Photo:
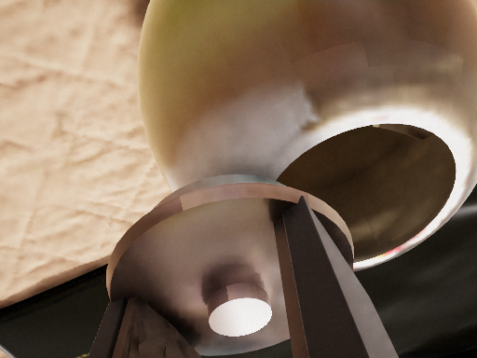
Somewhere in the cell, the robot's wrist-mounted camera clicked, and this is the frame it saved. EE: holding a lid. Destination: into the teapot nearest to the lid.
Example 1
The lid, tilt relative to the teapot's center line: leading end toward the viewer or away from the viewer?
away
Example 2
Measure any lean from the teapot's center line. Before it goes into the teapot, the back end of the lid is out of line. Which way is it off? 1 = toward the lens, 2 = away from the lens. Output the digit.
1
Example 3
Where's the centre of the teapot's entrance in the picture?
[358, 204]
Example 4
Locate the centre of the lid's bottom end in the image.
[227, 243]
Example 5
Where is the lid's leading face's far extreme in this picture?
[251, 292]
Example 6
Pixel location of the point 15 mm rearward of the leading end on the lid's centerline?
[238, 306]
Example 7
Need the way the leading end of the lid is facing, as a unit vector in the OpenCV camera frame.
[-0.15, -0.63, 0.76]
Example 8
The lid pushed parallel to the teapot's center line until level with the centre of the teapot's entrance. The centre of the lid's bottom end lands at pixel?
[226, 239]
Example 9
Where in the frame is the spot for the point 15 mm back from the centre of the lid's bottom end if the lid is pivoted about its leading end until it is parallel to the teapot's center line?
[239, 308]
